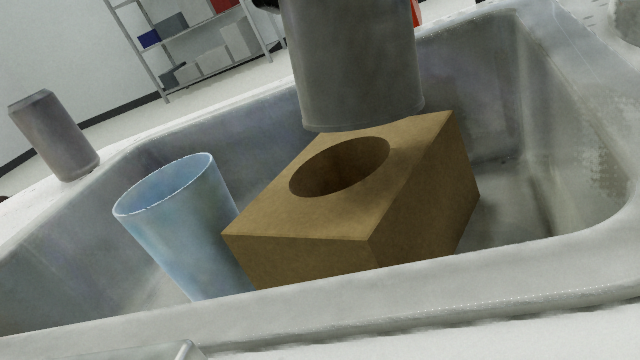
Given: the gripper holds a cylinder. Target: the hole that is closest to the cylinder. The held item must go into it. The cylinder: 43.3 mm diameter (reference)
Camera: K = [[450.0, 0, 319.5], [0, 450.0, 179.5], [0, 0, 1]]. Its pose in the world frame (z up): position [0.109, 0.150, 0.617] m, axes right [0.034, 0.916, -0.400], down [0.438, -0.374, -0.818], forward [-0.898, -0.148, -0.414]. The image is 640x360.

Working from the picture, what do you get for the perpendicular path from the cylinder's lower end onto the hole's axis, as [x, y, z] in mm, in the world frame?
[-18.8, -17.7, 0.0]

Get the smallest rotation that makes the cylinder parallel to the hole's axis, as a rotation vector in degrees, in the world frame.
[12, 6, 0]

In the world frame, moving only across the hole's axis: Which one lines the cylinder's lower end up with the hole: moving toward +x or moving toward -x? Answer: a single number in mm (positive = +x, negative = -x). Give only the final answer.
-18.8

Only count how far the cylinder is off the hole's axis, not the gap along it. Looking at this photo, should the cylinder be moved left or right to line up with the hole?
It should be moved left.

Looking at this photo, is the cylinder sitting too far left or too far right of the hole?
It's sitting too far right.

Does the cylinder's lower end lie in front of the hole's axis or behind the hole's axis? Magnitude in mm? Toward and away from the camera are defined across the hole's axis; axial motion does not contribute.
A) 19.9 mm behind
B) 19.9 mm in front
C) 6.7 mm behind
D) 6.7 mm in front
B

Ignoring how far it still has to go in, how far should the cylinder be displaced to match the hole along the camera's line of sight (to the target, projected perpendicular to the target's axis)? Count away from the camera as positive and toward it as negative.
+19.9 mm

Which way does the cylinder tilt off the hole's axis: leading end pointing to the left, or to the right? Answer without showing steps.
left

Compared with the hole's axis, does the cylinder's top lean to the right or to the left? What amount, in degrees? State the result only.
right, 12.6°

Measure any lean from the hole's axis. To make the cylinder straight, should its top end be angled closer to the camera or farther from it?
It should be angled closer to the camera.

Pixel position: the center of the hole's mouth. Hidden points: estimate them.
(338, 164)

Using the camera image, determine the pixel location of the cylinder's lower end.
(362, 113)

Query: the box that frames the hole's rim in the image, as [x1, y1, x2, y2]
[288, 136, 389, 197]

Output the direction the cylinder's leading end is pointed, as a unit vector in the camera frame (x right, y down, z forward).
[0.20, 0.92, 0.34]

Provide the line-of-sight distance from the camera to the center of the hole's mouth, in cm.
18.9 cm

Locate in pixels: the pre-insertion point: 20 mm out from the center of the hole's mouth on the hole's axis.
(318, 123)

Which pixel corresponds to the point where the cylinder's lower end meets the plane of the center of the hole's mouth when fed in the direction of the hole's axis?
(384, 167)

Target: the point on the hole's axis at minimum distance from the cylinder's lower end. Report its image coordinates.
(315, 116)
